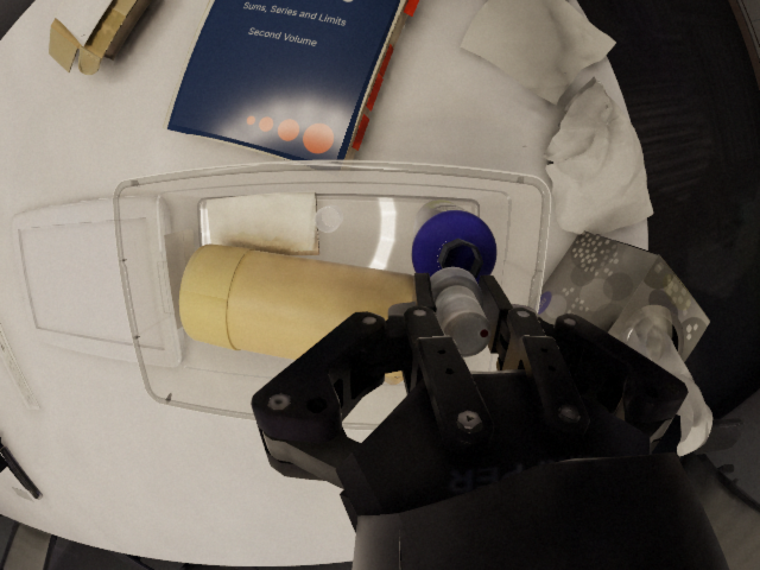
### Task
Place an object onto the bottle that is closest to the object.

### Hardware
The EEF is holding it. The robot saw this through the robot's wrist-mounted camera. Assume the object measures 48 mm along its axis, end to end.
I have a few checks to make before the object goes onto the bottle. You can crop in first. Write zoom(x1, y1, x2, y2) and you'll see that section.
zoom(360, 210, 510, 360)
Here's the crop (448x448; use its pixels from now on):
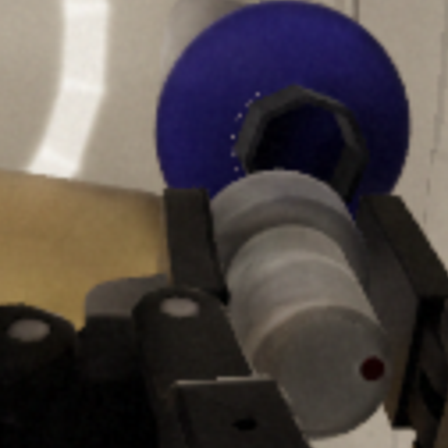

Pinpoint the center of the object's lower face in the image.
(274, 250)

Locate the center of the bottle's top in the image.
(308, 158)

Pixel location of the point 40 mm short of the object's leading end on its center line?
(324, 350)

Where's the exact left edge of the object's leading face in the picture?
(190, 250)

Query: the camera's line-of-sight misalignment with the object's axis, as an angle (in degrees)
21.5 deg

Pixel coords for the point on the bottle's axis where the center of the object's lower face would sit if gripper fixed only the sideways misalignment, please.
(323, 174)

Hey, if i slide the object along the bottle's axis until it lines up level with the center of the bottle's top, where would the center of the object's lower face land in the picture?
(262, 230)

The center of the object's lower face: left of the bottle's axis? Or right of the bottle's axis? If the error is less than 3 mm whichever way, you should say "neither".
Left

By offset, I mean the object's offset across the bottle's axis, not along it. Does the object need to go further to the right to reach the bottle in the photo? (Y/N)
Y

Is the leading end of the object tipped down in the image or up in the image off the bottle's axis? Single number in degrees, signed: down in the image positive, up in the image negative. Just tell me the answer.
-1.5

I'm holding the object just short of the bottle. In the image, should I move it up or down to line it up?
up

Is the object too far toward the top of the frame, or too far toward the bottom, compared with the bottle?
Too far toward the bottom
